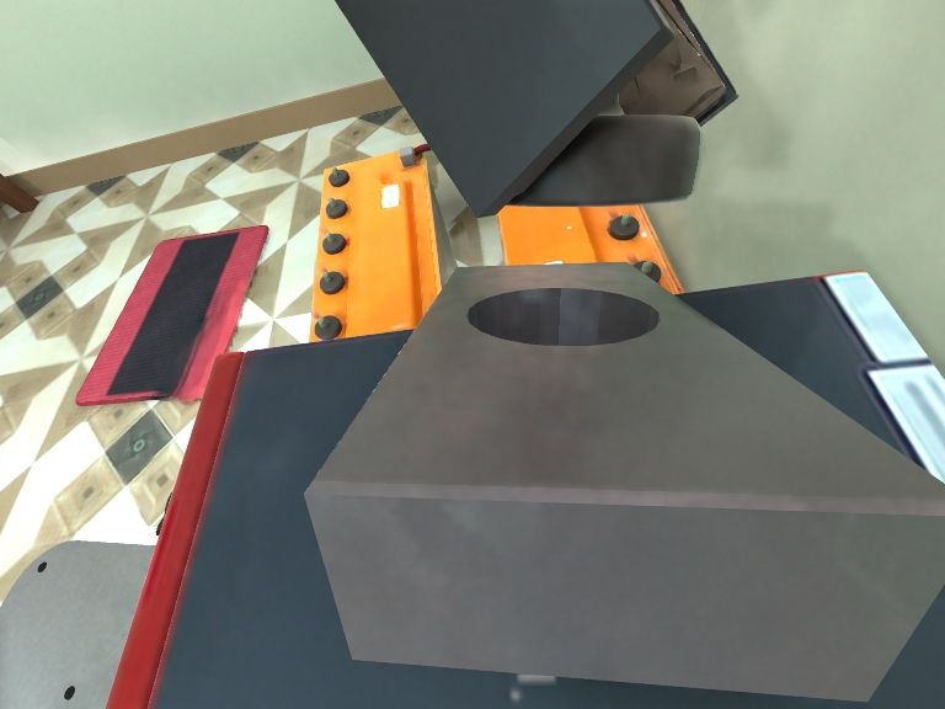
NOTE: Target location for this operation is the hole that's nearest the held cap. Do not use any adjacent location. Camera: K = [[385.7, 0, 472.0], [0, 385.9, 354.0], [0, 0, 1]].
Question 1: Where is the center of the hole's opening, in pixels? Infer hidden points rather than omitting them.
[558, 310]
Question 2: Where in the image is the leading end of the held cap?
[576, 197]
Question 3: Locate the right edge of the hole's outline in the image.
[659, 312]
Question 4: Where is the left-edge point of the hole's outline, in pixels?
[468, 309]
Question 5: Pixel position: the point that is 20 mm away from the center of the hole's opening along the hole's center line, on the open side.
[563, 202]
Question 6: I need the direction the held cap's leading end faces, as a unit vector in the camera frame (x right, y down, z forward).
[0.03, 0.90, 0.43]
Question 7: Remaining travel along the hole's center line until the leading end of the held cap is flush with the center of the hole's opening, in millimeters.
21 mm
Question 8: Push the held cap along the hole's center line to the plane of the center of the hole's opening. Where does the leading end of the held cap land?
[570, 313]
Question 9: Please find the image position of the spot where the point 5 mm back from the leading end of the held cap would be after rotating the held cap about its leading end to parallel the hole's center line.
[578, 165]
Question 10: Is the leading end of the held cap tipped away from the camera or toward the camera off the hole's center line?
Away
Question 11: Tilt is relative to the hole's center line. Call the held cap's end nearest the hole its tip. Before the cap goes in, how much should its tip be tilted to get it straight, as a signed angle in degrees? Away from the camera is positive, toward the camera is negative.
-2°
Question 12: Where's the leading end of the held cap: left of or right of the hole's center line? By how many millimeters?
Right, 2 mm
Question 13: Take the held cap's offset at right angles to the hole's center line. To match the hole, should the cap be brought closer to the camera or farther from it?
Farther
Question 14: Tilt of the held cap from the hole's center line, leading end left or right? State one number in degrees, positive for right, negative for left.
-2
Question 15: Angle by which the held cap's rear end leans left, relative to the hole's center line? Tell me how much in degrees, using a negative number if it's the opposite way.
-2
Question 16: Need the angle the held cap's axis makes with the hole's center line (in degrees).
2°
